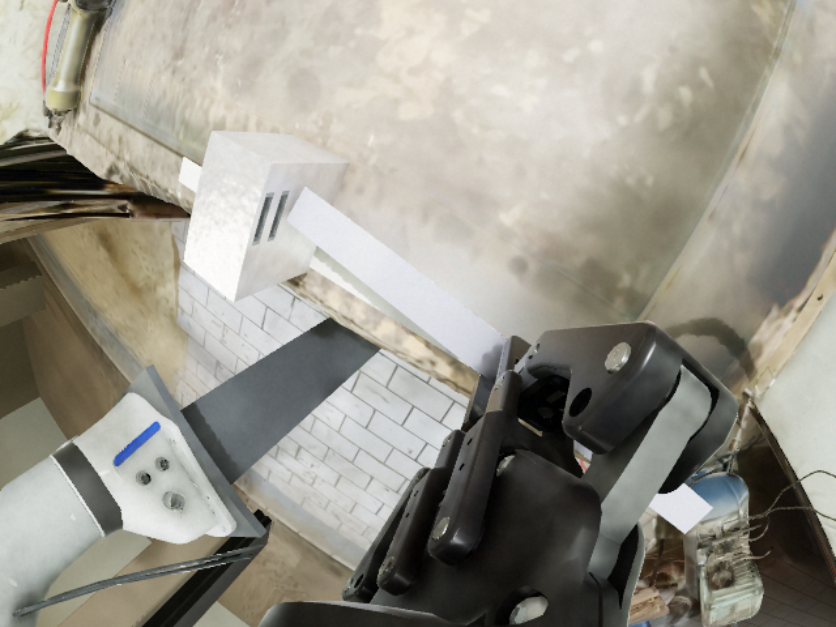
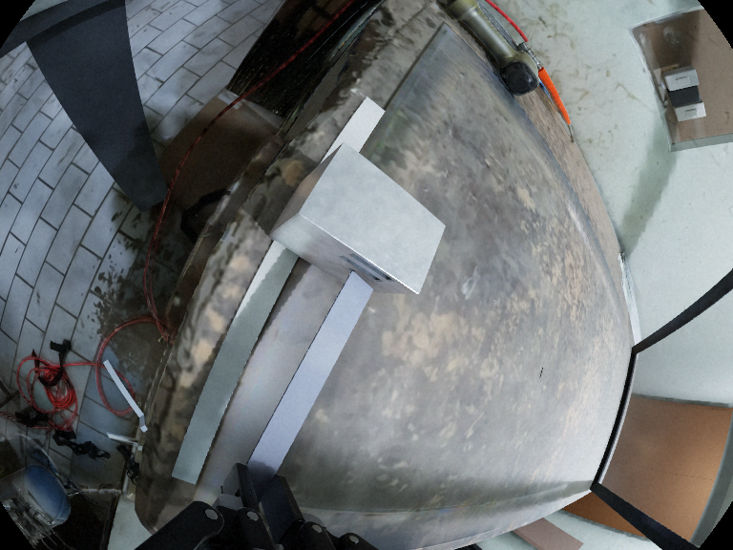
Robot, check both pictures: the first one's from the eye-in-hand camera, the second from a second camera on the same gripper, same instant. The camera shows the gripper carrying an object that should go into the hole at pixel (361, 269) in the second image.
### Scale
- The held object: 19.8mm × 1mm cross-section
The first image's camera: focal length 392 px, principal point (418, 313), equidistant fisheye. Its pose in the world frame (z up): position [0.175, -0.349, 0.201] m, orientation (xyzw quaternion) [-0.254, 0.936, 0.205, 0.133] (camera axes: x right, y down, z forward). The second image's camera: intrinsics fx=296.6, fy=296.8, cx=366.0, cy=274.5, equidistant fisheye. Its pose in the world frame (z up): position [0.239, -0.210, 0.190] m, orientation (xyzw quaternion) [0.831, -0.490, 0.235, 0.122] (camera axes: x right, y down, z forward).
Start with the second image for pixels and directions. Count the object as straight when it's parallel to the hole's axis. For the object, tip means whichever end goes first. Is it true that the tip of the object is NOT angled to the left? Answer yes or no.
yes
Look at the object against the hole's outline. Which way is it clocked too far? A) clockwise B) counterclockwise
A
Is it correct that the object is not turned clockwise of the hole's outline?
No
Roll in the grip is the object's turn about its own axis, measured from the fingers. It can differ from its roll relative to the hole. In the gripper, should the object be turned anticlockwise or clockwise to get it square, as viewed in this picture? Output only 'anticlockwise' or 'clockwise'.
anticlockwise
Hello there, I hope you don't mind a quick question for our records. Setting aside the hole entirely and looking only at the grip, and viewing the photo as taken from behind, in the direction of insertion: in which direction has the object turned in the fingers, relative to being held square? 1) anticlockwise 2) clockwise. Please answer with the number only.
2
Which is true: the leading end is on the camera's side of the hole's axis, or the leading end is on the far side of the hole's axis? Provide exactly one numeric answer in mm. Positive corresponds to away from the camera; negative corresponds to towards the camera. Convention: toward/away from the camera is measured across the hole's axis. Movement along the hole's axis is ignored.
10
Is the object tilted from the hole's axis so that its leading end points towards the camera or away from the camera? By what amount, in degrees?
away, 5°
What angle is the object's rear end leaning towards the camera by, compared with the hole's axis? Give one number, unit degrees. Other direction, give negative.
5
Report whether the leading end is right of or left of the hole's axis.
right
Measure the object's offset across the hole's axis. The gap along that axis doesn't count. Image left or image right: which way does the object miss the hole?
Image right
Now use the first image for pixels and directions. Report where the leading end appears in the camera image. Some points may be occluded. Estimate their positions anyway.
(295, 203)
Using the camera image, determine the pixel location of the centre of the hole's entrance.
(278, 216)
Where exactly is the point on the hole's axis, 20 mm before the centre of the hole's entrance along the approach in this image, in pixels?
(307, 234)
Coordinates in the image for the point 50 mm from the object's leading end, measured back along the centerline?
(369, 260)
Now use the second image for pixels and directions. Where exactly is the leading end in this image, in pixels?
(362, 280)
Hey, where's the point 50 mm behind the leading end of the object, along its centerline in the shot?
(320, 358)
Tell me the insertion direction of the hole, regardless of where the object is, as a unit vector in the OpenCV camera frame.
[0.41, -0.87, 0.27]
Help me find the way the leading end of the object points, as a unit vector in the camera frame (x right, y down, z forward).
[0.44, -0.82, 0.35]
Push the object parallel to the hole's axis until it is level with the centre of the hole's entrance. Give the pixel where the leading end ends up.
(364, 276)
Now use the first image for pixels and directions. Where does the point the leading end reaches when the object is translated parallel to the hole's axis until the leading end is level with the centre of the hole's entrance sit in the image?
(292, 201)
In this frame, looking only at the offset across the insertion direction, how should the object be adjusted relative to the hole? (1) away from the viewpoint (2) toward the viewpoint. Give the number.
2
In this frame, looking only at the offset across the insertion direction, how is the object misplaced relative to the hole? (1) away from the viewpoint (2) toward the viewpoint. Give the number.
1
